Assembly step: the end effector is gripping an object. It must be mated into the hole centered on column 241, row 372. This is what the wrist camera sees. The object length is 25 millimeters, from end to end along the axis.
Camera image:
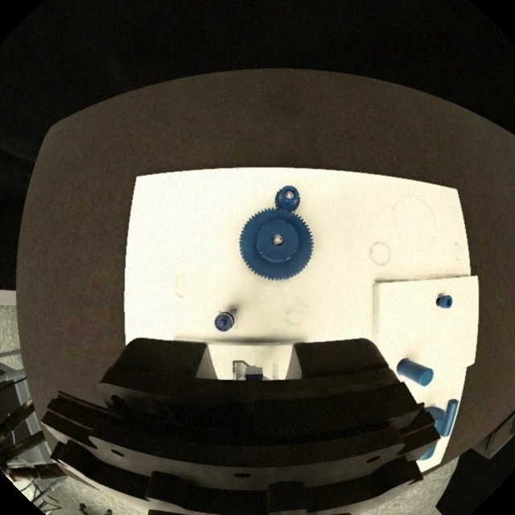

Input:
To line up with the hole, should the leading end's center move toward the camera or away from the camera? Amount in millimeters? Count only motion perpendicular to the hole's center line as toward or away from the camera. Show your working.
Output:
Leading end at [254, 376], hole at [241, 372]
Gap along the axis ≈ 17.6 mm
Pushed straight in, it lands at [254, 368]
Its miss has a component of 5.7 px toward the camera
Scale that way ≈ 1.09 px/mm
Offset = 5.7 / 1.09 = 5.2 mm
Answer: Away, 5.2 mm
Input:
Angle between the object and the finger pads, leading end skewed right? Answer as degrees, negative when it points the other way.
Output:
0
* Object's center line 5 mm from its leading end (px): [254, 378]
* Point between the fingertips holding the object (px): [253, 381]
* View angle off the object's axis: 20 degrees
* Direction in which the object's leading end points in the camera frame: [-0.01, 0.17, 0.99]
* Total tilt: 2 degrees
